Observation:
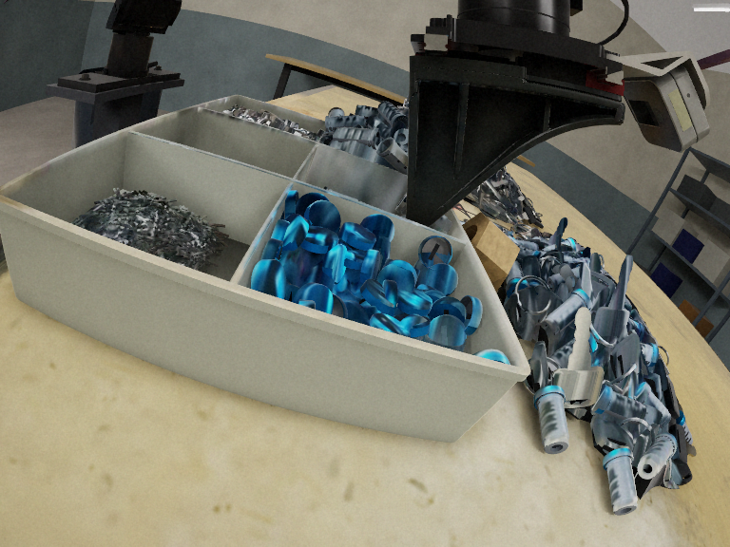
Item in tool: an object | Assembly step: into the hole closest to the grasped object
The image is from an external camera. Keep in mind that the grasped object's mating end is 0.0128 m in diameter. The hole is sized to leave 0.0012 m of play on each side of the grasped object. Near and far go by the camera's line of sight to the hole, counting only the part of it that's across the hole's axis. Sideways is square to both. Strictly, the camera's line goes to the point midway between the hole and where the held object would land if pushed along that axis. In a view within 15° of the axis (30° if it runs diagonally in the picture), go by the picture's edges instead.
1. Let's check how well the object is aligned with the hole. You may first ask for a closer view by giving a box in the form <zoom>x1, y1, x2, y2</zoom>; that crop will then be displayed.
<zoom>390, 180, 500, 290</zoom>
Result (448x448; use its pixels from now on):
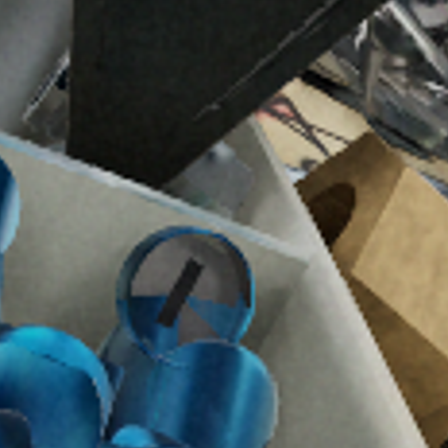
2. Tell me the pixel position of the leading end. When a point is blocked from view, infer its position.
[229, 205]
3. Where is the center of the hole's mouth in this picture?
[317, 226]
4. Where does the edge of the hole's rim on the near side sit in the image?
[336, 241]
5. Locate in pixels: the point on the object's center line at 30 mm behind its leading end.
[52, 76]
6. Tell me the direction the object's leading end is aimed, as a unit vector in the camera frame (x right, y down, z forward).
[0.82, 0.55, 0.11]
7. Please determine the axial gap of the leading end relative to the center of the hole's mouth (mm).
11.3 mm
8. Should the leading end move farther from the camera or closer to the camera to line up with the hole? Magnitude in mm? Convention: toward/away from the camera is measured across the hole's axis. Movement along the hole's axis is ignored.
Closer, 1.9 mm
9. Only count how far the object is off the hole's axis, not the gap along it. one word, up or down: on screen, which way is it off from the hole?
down
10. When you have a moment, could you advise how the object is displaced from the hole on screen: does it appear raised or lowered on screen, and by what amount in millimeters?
Lowered, 5.6 mm
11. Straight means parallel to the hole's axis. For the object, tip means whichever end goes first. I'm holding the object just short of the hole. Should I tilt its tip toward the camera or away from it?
Away from the camera.
